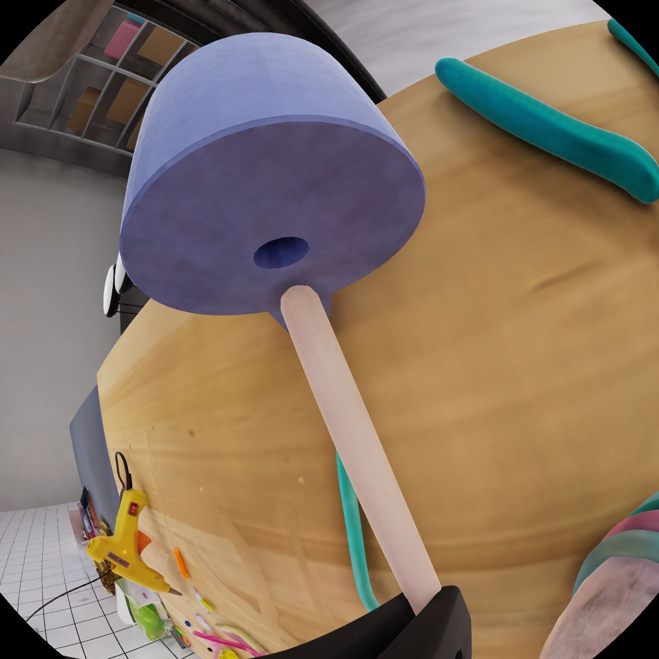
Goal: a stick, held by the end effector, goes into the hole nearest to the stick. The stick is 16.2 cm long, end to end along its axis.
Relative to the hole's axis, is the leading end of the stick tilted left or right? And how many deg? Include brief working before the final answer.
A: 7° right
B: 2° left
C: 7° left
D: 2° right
Leading end at [293, 288]
50 mm back along its center line: [396, 527]
If it were straight, that would be at [367, 539]
The difference has a component of 31.5 px right
At about 5.41 px/mm, that's 31.5 / 5.41 = 5.8 mm
Its tail end leans asin(5.8 / 50) = 7° that way, so its leading end points left
So: C
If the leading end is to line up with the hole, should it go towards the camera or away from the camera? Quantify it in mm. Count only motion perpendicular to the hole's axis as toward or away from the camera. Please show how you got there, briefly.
Leading end at [293, 288], hole at [281, 253]
Gap along the axis ≈ 2.9 mm
Pushed straight in, it lands at [290, 276]
Its miss has a component of 23.8 px away from the camera
Scale that way ≈ 2.59 px/mm
Offset = 23.8 / 2.59 = 9.2 mm
So: 9.2 mm towards
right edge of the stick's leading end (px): [309, 283]
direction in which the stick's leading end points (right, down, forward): [-0.39, -0.89, 0.23]
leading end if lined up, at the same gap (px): [284, 268]
